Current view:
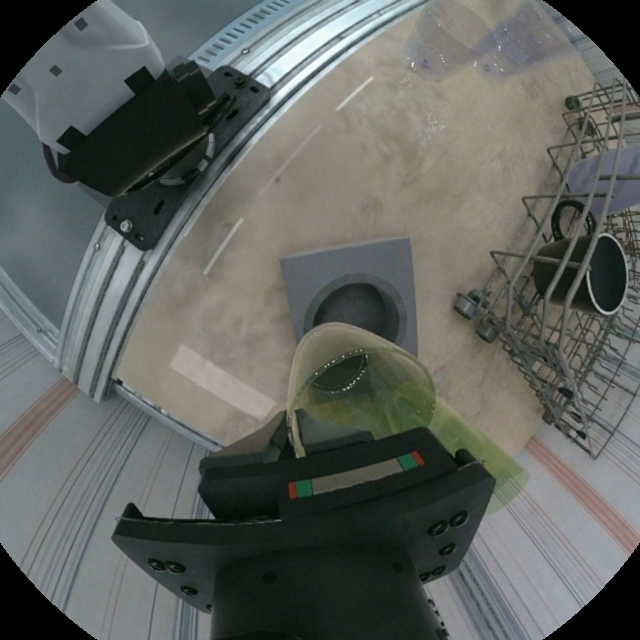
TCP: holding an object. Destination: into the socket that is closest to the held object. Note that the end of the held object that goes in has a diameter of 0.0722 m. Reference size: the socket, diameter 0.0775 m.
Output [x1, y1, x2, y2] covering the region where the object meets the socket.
[260, 220, 500, 460]
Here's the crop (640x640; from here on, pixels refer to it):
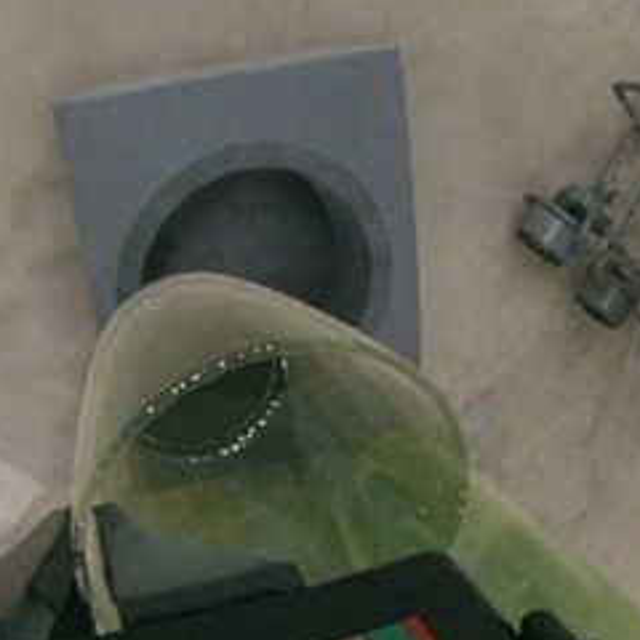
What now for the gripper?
Swing the object's rear end 3 degrees down in the image, pivoting on its leading end. Shift the object 24.3 mm right and 21.4 mm up in the image. Then guide it straight in.
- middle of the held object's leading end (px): (192, 369)
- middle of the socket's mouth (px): (261, 287)
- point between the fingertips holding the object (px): (90, 524)
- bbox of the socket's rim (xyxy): [141, 167, 371, 396]
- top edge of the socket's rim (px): (265, 166)
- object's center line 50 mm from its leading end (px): (235, 443)
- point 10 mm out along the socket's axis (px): (270, 297)
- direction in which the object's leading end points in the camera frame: [-0.17, -0.23, 0.96]
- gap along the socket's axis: 11.7 mm
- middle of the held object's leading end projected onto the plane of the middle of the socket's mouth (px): (185, 354)
